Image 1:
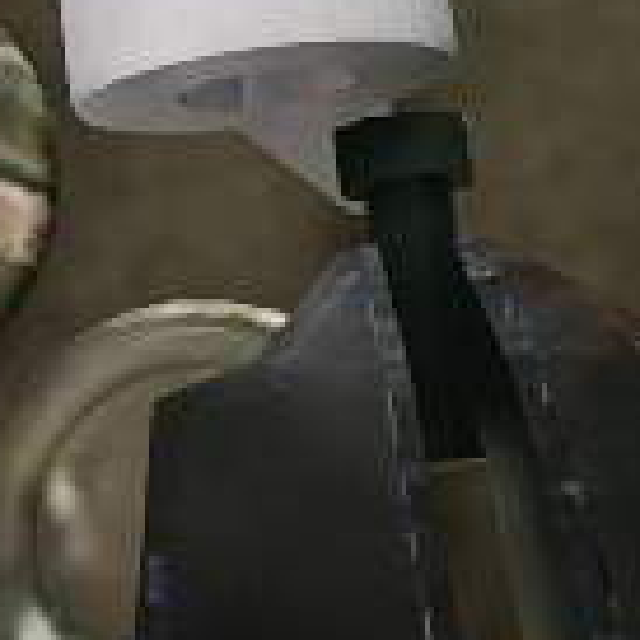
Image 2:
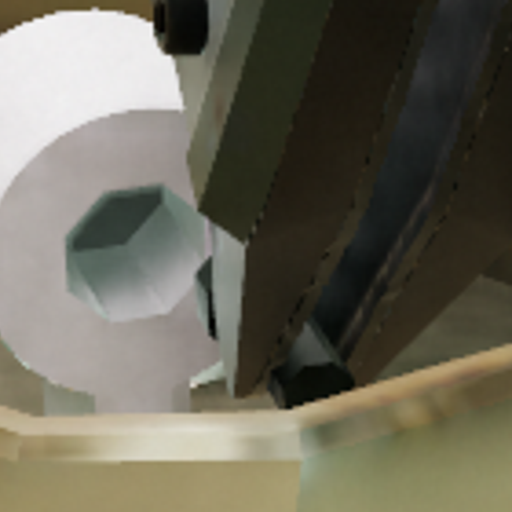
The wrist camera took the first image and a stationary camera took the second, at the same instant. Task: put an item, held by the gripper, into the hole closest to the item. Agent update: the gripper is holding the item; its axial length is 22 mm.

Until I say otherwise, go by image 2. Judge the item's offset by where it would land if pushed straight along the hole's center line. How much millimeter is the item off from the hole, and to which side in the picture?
8.2 mm to the right

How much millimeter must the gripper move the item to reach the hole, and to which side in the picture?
8.2 mm to the left

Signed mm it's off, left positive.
-8.2 mm

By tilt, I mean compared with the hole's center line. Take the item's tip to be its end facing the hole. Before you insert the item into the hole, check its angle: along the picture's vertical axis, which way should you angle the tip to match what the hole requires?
Up

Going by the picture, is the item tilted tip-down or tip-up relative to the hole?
tip-down

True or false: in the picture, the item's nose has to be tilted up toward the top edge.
True

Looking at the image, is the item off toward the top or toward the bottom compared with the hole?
It's off toward the bottom of the image.

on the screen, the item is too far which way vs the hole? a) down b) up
a
